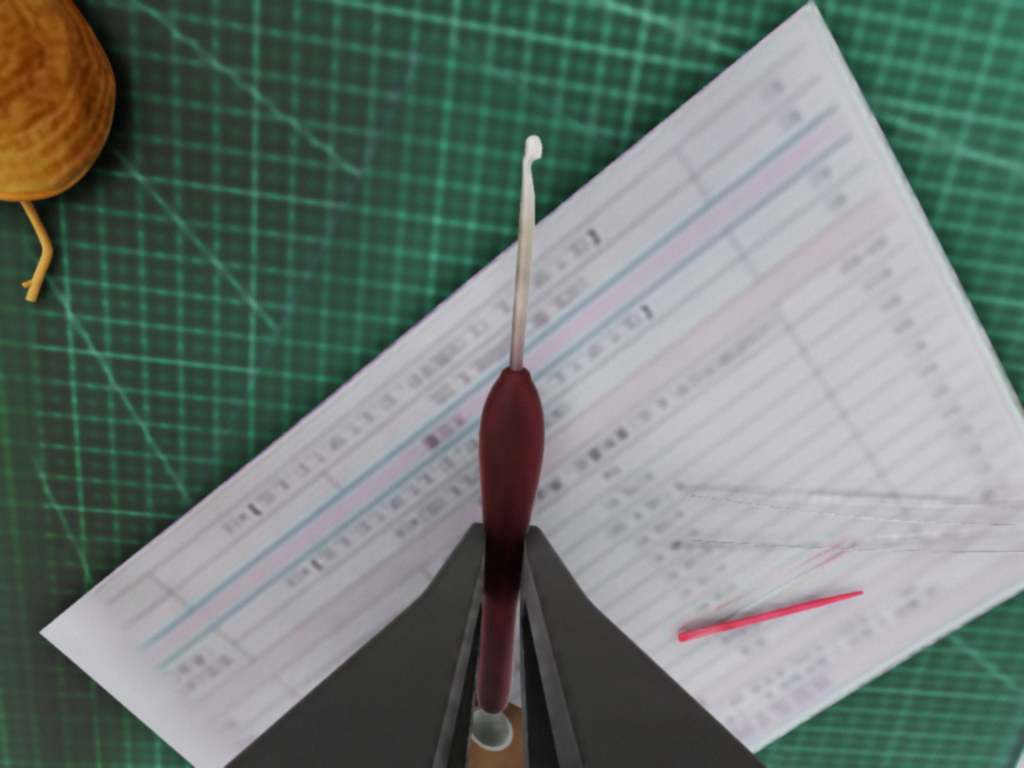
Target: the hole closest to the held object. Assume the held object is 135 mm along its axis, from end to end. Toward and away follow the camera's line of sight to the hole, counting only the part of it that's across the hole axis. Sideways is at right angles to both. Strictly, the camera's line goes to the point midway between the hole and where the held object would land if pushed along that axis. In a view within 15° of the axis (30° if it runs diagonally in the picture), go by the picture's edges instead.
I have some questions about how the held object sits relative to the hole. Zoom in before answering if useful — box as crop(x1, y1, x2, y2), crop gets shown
crop(440, 628, 580, 768)
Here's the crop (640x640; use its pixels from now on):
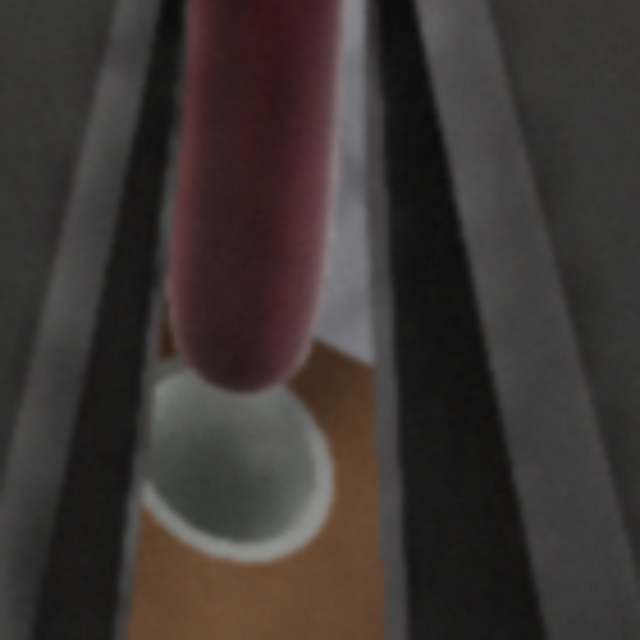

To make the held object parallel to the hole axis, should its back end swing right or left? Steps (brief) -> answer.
Leading end at (240, 359)
20 mm back along its center line: (255, 146)
If it were straight, that would be at (378, 165)
The difference has a component of 109.7 px left
At about 20.0 px/mm, that's 109.7 / 20.0 = 5.5 mm
Its back end leans asin(5.5 / 20) = 16° that way, so its leading end points right
Answer: right

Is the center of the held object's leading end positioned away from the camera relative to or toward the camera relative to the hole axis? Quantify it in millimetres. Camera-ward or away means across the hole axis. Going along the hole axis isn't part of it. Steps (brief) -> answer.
Leading end at (240, 359), hole at (227, 454)
Gap along the axis ≈ 0.9 mm
Pushed straight in, it lands at (234, 367)
Its miss has a component of 67.8 px away from the camera
Scale that way ≈ 16.7 px/mm
Offset = 67.8 / 16.7 = 4.1 mm
Answer: 4.1 mm away

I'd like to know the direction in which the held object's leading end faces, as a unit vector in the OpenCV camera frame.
[-0.06, 0.86, 0.50]

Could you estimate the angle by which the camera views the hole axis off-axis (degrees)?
33

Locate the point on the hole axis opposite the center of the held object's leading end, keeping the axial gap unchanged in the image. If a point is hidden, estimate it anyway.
(232, 446)
